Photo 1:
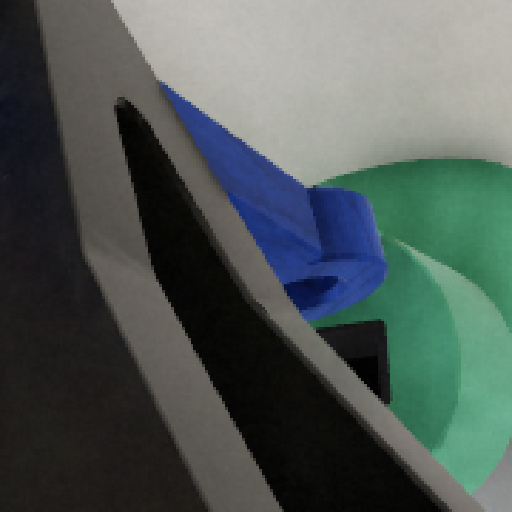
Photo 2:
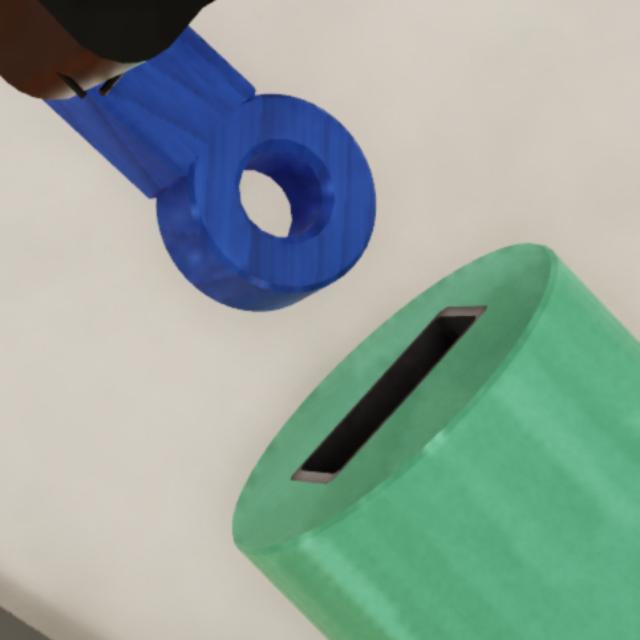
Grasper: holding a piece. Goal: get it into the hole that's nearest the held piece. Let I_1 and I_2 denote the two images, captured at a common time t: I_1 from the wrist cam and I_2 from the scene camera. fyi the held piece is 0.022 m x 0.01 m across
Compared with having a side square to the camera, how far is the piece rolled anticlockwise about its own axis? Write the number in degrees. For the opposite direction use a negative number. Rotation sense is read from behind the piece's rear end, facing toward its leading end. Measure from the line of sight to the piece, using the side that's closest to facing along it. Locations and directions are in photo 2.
27
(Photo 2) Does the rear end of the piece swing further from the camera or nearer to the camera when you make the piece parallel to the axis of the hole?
Nearer
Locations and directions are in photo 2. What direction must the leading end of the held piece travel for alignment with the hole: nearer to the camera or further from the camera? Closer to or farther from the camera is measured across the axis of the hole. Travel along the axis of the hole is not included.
Nearer
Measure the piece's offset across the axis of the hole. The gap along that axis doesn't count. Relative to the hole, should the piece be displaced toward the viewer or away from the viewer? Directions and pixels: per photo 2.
Toward the viewer
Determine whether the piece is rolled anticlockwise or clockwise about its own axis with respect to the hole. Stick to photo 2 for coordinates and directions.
Anticlockwise
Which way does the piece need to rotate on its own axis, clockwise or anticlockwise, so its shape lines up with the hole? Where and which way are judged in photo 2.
Clockwise
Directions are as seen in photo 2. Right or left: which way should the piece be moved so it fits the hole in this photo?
left
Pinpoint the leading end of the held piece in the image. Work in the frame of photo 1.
[327, 279]
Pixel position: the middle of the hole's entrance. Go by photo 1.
[299, 373]
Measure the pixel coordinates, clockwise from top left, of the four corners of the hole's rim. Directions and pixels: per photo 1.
[222, 345], [375, 324], [381, 402], [225, 419]
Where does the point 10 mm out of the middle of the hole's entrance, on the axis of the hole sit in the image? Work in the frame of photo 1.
[271, 366]
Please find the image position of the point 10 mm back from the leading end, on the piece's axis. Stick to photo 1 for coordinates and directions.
[297, 261]
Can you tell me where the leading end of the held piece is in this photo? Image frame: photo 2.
[339, 271]
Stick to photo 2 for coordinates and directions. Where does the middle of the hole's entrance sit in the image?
[387, 393]
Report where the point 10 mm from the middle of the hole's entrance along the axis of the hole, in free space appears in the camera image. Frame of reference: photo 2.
[323, 327]
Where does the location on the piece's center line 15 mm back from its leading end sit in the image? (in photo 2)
[238, 177]
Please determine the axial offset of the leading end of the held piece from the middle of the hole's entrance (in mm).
9.9
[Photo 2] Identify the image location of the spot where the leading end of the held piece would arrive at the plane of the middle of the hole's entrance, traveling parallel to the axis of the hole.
[401, 335]
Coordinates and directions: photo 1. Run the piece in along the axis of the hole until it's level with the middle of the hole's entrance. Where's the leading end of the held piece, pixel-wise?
[352, 289]
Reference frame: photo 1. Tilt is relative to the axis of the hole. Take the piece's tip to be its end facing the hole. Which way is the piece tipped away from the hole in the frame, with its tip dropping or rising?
dropping
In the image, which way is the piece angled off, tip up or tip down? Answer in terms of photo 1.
Tip down
